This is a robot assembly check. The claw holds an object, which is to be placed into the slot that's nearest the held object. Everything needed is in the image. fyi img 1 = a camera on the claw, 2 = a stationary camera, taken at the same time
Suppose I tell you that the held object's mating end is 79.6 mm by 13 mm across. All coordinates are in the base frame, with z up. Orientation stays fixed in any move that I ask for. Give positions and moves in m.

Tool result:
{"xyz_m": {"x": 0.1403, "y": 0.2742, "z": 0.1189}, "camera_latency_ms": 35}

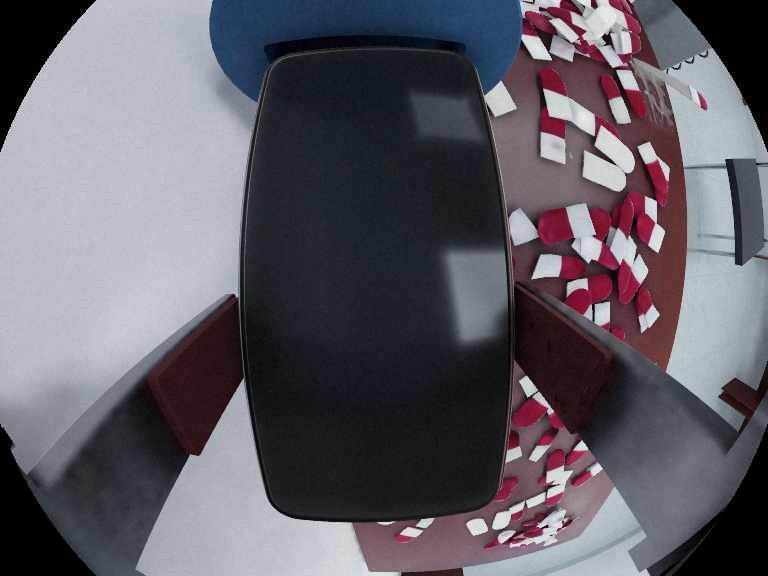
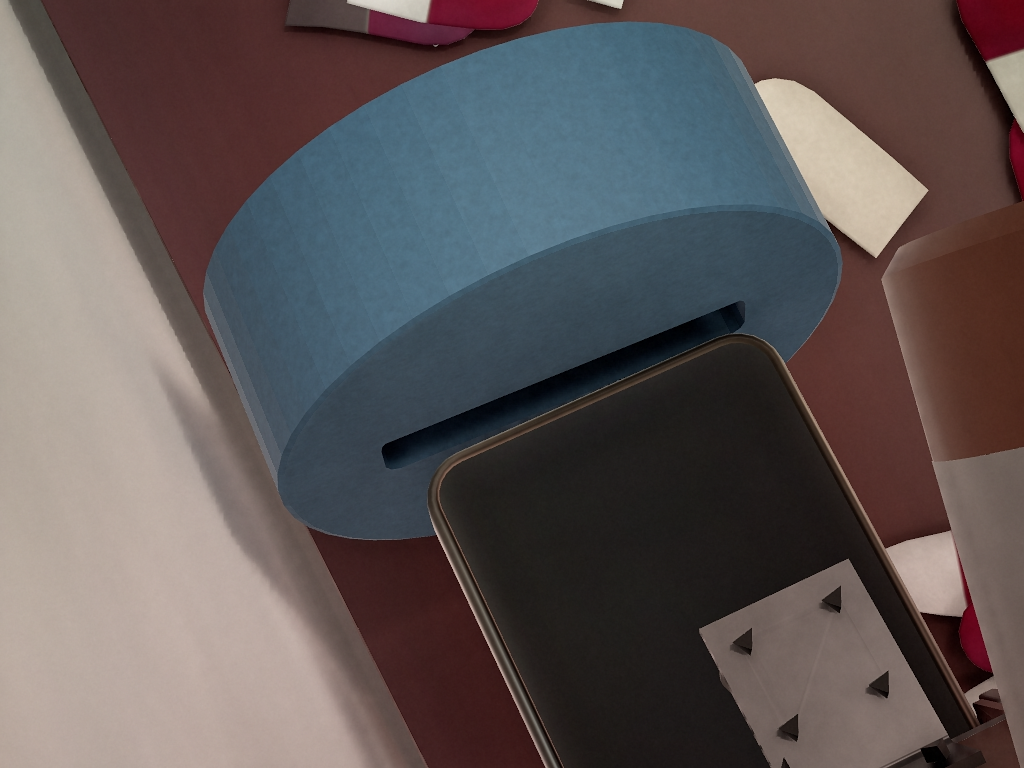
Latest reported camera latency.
35 ms
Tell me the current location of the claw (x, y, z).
{"x": 0.1403, "y": 0.2742, "z": 0.1189}
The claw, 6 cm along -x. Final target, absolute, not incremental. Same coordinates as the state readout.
{"x": 0.0803, "y": 0.2742, "z": 0.1189}
